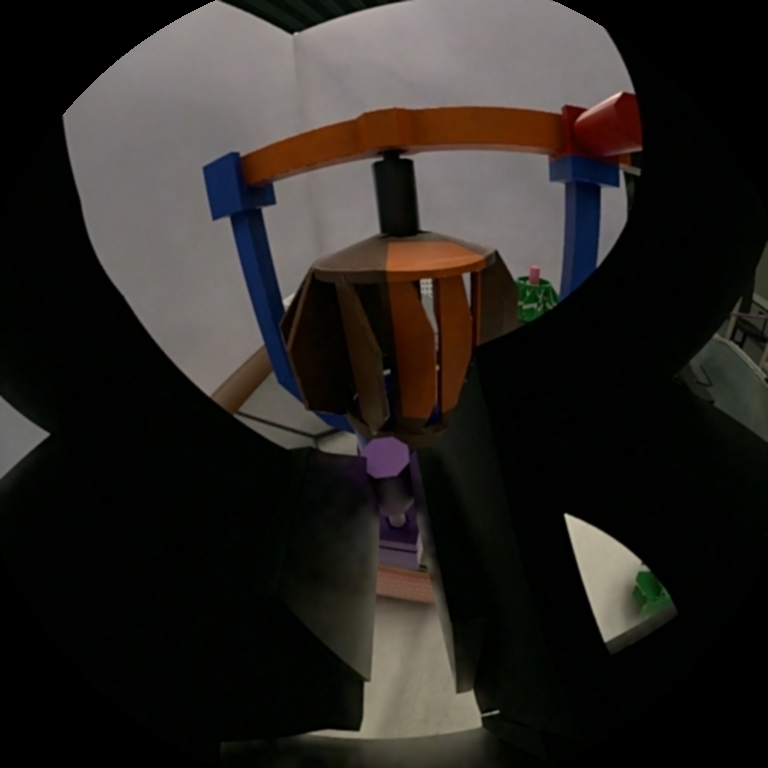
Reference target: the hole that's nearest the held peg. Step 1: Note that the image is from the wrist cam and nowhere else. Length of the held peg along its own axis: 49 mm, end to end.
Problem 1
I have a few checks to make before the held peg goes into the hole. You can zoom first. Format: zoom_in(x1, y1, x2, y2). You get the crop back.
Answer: zoom_in(360, 460, 460, 560)
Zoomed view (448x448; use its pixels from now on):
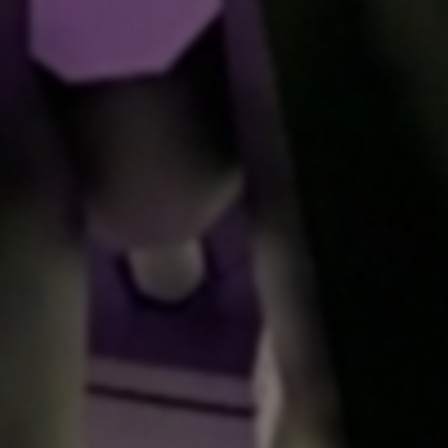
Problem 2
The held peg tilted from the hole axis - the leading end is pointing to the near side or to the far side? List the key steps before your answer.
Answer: Leading end at (172, 286)
30 mm back along its center line: (139, 132)
If it were straight, that would be at (141, 106)
The difference has a component of 24.2 px to the near side
At about 10.8 px/mm, that's 24.2 / 10.8 = 2.2 mm
Its back end leans asin(2.2 / 30) = 4° that way, so its leading end points to the far side
Answer: far side
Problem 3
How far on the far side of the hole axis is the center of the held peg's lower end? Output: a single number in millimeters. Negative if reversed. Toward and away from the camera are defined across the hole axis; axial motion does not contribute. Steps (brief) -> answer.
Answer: Leading end at (172, 286), hole at (168, 273)
Gap along the axis ≈ 1.7 mm
Pushed straight in, it lands at (173, 294)
Its miss has a component of 21.5 px to the near side
Scale that way ≈ 9.07 px/mm
Offset = 21.5 / 9.07 = 2.4 mm
Answer: -2.4
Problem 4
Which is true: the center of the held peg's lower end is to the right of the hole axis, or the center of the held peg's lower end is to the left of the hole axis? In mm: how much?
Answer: right, 0.1 mm
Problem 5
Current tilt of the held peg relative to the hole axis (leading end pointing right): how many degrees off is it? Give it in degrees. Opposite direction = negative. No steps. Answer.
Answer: +1
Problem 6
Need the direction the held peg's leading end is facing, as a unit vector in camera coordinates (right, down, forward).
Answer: [0.12, 0.77, 0.63]
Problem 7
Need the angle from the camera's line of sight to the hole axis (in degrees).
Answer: 28°
